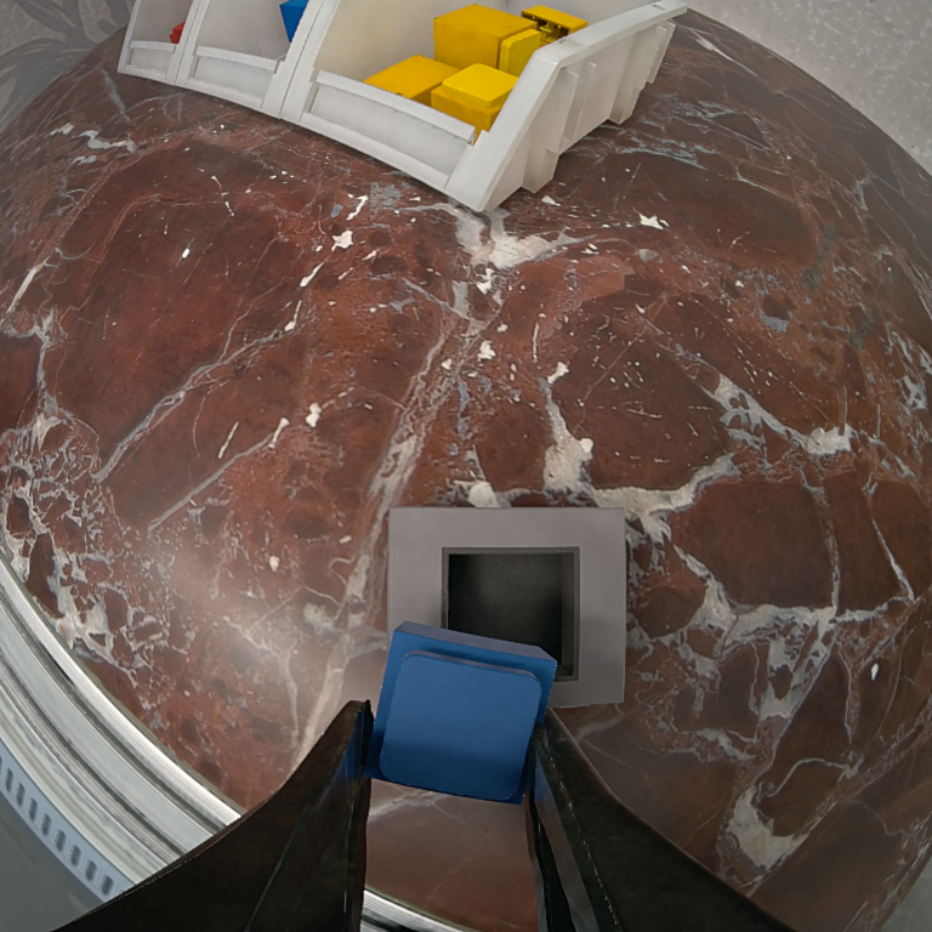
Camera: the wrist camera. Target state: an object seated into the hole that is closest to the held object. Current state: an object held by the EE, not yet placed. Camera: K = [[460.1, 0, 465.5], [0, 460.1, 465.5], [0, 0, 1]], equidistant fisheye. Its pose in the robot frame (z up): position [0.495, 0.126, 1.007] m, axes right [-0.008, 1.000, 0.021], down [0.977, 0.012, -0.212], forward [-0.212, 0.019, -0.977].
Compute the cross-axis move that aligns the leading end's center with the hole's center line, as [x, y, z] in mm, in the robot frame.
[-18.4, 13.8, 0.0]
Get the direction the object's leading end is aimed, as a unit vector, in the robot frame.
[0.03, -0.01, -1.00]
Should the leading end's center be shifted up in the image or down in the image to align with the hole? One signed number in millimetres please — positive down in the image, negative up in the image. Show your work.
Leading end at (457, 699), hole at (511, 616)
Gap along the axis ≈ 12.9 mm
Pushed straight in, it lands at (457, 685)
Its miss has a component of 68.0 px down in the image
Scale that way ≈ 3.72 px/mm
Offset = 68.0 / 3.72 = 18.3 mm
=> -18.3
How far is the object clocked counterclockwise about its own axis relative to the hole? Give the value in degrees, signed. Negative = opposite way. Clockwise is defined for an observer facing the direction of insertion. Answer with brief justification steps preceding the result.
Across its leading end, its midline runs from (390, 684) to (525, 710)
Matched to the hole, that would run from (389, 697) to (526, 698)
So it's rolled about 11° clockwise
=> -11
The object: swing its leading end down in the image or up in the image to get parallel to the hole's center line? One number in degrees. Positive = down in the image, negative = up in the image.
-1
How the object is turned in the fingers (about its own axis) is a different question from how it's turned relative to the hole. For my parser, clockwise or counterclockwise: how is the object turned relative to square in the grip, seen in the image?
clockwise
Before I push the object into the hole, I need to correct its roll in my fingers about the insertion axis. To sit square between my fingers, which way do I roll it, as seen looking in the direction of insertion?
Counterclockwise
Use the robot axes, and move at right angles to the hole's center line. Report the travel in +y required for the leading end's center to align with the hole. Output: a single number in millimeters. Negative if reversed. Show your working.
Move right ≈ 13.9 mm, along [-0.01, 1.00, 0.00]
Move down in the image ≈ -18.3 mm, along [1.00, 0.01, 0.00]
y: 13.9 × 1.0 + -18.3 × 0.01 = 13.7 mm
=> 13.7
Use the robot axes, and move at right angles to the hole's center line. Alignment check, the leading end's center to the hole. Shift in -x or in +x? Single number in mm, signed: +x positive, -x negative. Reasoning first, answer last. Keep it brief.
Move right ≈ 13.9 mm, along [-0.01, 1.00, 0.00]
Move down in the image ≈ -18.3 mm, along [1.00, 0.01, 0.00]
x: 13.9 × -0.01 + -18.3 × 1.0 = -18.4 mm
=> -18.4
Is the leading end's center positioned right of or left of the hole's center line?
Left
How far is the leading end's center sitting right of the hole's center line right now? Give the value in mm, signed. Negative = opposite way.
-13.9
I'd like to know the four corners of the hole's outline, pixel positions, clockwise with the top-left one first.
(447, 552), (574, 552), (573, 675), (446, 678)
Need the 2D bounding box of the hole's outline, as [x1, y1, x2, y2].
[446, 552, 574, 678]
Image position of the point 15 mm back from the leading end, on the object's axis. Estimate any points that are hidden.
(458, 718)
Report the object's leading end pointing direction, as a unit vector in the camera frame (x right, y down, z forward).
[-0.03, 0.24, 0.97]
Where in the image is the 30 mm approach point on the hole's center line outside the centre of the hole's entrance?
(530, 633)
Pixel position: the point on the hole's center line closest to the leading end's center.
(518, 622)
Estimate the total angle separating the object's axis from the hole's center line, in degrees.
2
